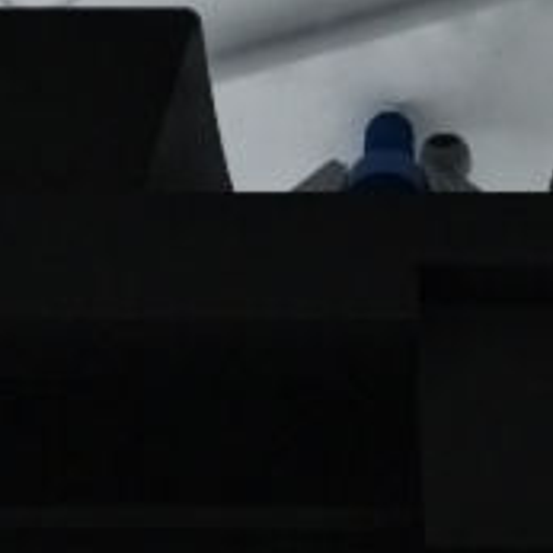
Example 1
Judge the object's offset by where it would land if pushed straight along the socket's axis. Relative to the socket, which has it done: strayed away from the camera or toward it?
toward
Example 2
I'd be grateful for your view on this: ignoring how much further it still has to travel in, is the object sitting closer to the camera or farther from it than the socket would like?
closer
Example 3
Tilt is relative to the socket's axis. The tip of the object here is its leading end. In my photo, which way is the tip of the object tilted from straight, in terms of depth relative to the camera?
Away from the camera
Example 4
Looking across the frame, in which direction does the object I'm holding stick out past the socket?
To the left.
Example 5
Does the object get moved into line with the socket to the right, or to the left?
right
